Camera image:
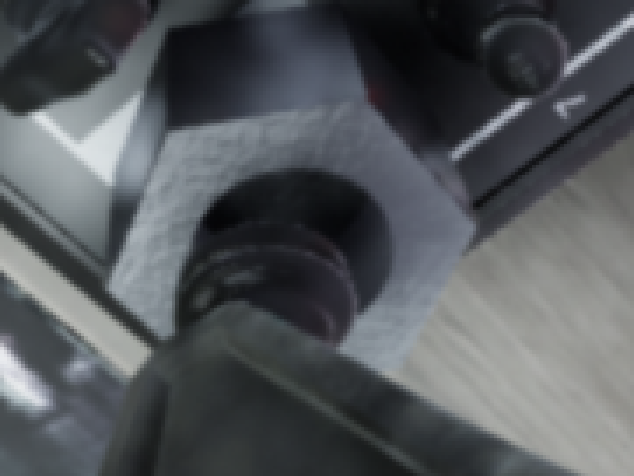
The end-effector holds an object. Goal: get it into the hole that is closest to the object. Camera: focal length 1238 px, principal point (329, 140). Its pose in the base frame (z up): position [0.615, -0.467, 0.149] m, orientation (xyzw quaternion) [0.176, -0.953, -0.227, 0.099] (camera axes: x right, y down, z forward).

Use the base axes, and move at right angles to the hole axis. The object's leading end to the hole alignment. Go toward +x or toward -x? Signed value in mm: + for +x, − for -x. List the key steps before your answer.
Move to the right ≈ 3.4 mm, along [-0.89, -0.46, 0.00]
Move further from the camera ≈ 0.0 mm, along [-0.46, 0.89, 0.00]
x: 3.4 × -0.89 + 0.0 × -0.46 = -3.0 mm
=> -3.0
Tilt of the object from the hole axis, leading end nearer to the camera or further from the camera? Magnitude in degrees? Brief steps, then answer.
If it were straight, the object would be seen about 35° from end-on
It's seen about 47° from end-on
Its tail end leans 47 - 35 = 12° further from the camera, so its leading end points nearer to the camera
=> 12 deg nearer
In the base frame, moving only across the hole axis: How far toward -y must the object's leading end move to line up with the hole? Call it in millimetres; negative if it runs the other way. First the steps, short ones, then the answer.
Move to the right ≈ 3.4 mm, along [-0.89, -0.46, 0.00]
Move further from the camera ≈ 0.0 mm, along [-0.46, 0.89, 0.00]
y: 3.4 × -0.46 + 0.0 × 0.89 = -1.6 mm
=> +1.6
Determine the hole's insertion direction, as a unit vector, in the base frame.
[0.00, 0.00, -1.00]
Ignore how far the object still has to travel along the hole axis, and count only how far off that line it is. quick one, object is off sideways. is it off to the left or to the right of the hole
to the left
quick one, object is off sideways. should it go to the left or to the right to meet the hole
to the right
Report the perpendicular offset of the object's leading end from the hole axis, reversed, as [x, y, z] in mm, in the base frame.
[-3.0, -1.5, 0.0]
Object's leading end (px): (261, 281)
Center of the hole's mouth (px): (292, 257)
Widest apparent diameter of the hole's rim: 206 px
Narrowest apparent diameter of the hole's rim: 171 px
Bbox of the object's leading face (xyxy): [174, 218, 348, 338]
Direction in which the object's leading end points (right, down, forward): [-0.12, -0.64, 0.76]
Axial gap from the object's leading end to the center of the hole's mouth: 3.5 mm
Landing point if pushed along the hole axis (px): (259, 261)
